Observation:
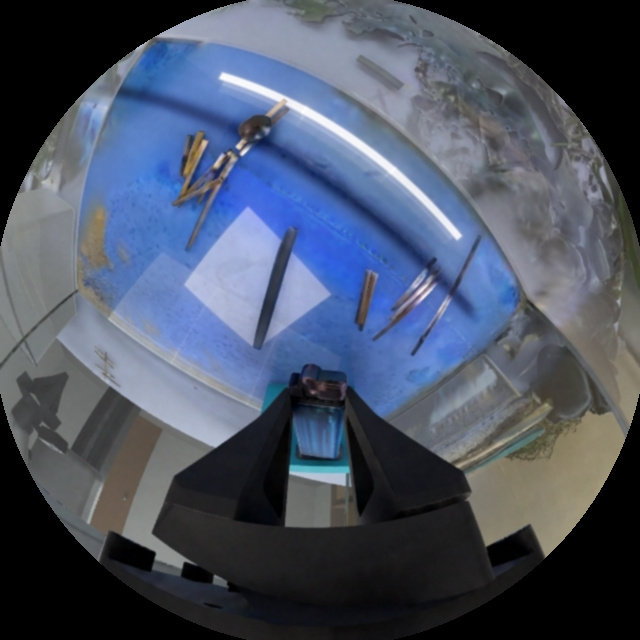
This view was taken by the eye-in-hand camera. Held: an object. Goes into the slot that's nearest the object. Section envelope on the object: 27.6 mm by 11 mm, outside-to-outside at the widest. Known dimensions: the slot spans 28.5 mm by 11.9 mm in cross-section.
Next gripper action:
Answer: Roll the object 7 deg counterclockwise, as seen from its tail end. Then slide it straight in.
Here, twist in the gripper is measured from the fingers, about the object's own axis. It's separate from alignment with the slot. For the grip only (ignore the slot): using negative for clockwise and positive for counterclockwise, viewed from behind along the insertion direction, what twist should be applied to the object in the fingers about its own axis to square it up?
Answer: 10°
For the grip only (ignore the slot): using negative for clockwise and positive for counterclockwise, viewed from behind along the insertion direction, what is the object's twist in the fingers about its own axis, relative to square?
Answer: -10°
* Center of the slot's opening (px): (319, 451)
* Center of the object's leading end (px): (319, 451)
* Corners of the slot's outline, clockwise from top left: (300, 443), (339, 444), (339, 459), (299, 457)
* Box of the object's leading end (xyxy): [299, 442, 338, 459]
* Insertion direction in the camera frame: [0.01, 0.84, 0.55]
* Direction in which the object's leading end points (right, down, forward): [0.01, 0.83, 0.55]
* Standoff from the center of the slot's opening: 1.3 mm
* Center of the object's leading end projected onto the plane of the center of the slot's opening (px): (319, 451)
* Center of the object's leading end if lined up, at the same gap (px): (319, 450)
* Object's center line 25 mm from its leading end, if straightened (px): (318, 436)
